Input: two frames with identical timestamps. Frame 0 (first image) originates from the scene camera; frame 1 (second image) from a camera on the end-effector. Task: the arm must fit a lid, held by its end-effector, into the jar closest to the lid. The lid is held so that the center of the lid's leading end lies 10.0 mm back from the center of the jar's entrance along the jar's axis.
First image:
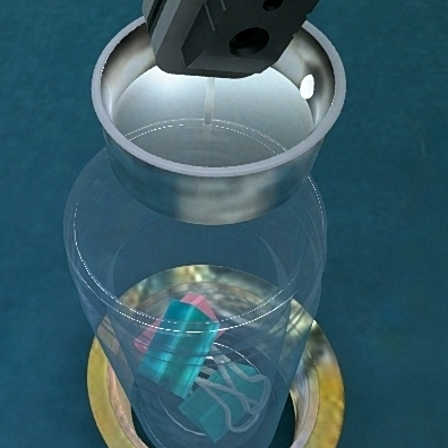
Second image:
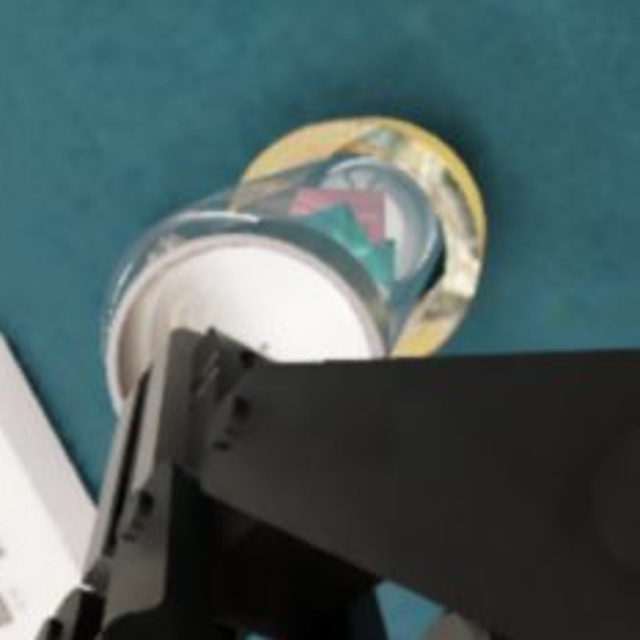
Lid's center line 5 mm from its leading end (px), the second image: (267, 343)
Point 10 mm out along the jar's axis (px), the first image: (183, 191)
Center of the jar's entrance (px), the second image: (225, 345)

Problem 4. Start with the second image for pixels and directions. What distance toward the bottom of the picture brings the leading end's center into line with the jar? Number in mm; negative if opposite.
+6.3

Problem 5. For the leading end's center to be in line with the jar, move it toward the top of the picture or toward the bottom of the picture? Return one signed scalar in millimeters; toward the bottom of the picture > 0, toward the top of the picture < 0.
+6.3

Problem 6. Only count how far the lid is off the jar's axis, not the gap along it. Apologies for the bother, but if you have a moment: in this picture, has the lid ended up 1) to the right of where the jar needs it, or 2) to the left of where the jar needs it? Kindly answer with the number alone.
1
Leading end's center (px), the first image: (206, 139)
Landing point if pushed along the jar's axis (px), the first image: (207, 163)
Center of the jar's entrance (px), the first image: (185, 213)
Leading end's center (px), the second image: (273, 335)

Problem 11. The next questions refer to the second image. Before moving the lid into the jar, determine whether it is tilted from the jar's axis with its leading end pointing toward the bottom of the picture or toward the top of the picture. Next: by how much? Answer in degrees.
2.2 degrees up
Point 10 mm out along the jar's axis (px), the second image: (207, 360)
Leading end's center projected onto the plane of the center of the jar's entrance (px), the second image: (287, 321)

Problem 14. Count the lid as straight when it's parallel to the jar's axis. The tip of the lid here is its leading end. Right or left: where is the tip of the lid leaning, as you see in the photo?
left

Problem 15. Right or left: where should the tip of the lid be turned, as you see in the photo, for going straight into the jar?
right
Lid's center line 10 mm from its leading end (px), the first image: (208, 112)

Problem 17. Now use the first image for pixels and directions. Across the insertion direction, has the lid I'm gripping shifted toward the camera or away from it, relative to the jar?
It has shifted away from the camera.
